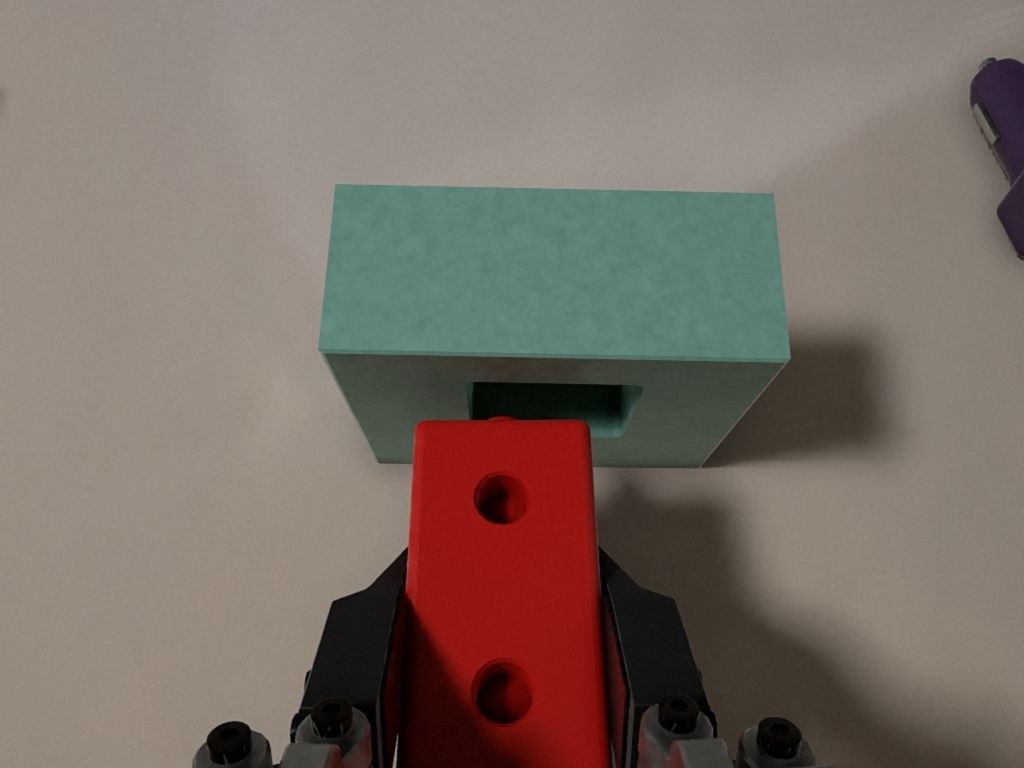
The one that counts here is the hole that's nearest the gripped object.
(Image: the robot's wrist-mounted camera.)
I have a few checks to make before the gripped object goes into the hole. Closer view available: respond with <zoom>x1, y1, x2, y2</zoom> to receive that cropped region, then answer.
<zoom>260, 198, 830, 768</zoom>
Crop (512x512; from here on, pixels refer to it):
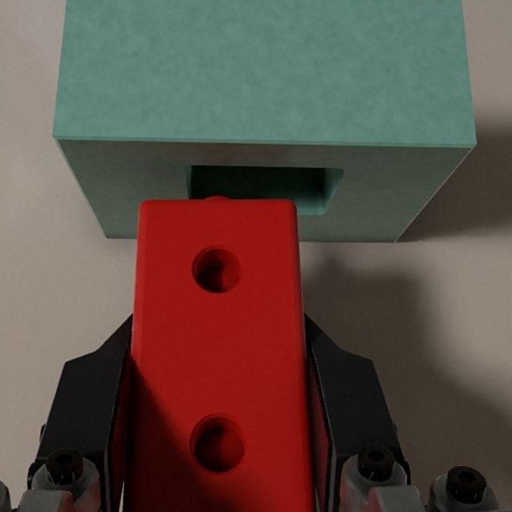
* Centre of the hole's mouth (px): (261,192)
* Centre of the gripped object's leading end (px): (217,201)
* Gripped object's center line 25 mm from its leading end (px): (218,297)
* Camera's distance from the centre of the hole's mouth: 19.4 cm
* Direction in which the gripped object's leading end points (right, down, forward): [-0.01, -0.85, 0.52]
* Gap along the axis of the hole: 3.6 mm
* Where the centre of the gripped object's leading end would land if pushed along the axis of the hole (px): (217,187)
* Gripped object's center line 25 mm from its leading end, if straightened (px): (215,302)
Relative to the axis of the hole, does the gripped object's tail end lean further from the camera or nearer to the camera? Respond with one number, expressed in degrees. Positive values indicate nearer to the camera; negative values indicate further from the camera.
10.8
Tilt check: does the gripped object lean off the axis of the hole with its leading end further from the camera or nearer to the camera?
Further
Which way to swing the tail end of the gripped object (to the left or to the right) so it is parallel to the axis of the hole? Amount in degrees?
1.7° left
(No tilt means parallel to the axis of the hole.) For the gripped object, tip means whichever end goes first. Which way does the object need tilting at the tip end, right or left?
Right
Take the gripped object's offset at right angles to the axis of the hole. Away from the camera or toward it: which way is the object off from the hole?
toward
